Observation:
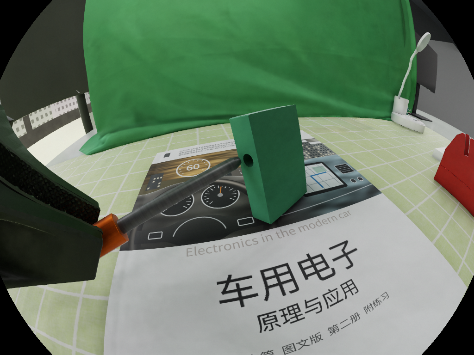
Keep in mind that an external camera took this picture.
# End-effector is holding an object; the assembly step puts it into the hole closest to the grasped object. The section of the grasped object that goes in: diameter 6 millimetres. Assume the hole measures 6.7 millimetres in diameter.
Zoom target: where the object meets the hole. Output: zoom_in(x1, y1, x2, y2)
zoom_in(180, 110, 280, 210)
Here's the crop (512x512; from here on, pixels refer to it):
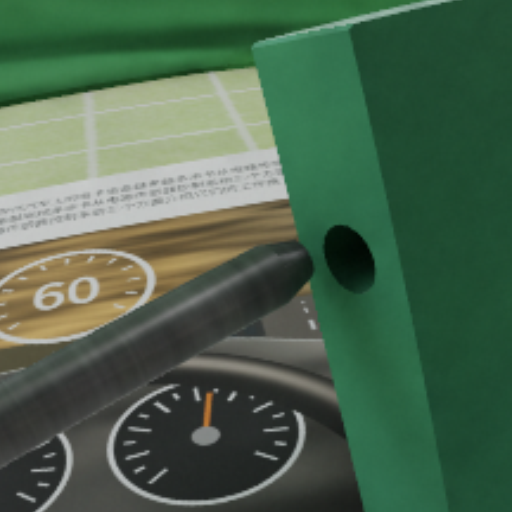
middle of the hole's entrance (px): [348, 259]
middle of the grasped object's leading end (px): [299, 259]
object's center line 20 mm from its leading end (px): [119, 358]
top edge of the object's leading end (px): [287, 236]
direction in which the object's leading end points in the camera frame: [0.76, -0.45, 0.47]
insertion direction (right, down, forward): [0.74, -0.40, 0.54]
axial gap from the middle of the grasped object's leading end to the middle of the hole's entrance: 2.5 mm
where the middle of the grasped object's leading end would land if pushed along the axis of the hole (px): [319, 250]

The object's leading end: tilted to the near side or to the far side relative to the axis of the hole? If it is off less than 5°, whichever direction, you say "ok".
ok

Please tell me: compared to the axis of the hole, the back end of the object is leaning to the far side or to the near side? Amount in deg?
far side, 4°

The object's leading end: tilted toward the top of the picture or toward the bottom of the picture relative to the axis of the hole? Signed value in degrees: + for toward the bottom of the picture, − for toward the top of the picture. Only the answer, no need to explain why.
-2

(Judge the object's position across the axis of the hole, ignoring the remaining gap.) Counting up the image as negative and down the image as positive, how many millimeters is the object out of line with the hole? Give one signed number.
-1.9 mm

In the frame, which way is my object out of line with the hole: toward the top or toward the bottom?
top

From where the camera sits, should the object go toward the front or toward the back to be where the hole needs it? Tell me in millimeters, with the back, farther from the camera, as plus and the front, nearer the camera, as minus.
-3.4 mm

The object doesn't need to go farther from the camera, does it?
No, it doesn't.
